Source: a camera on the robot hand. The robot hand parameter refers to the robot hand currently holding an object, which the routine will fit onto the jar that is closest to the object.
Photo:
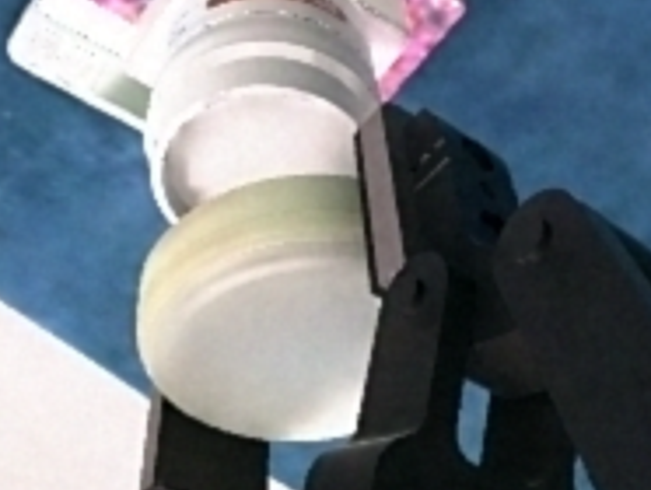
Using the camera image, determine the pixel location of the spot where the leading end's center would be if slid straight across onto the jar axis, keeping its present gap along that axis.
(261, 293)
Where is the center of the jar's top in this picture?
(264, 181)
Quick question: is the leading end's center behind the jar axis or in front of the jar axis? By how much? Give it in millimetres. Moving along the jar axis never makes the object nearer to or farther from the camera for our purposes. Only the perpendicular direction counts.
behind, 0.5 mm
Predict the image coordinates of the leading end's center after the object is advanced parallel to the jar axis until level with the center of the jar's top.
(301, 183)
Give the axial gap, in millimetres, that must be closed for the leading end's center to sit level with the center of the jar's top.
29.6 mm
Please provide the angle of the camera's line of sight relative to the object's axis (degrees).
49°
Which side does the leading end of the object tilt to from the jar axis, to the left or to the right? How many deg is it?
left, 3°
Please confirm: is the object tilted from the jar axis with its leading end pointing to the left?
yes
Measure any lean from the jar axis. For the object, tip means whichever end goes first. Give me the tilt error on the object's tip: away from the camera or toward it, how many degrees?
Toward the camera, 2°
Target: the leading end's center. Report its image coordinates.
(304, 295)
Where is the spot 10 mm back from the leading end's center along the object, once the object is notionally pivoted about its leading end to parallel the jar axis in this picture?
(305, 340)
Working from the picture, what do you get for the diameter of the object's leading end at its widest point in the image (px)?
325 px
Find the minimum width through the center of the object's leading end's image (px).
215 px
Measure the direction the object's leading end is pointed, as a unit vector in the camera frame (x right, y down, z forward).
[-0.06, -0.68, 0.74]
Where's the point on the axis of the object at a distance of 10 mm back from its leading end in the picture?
(308, 342)
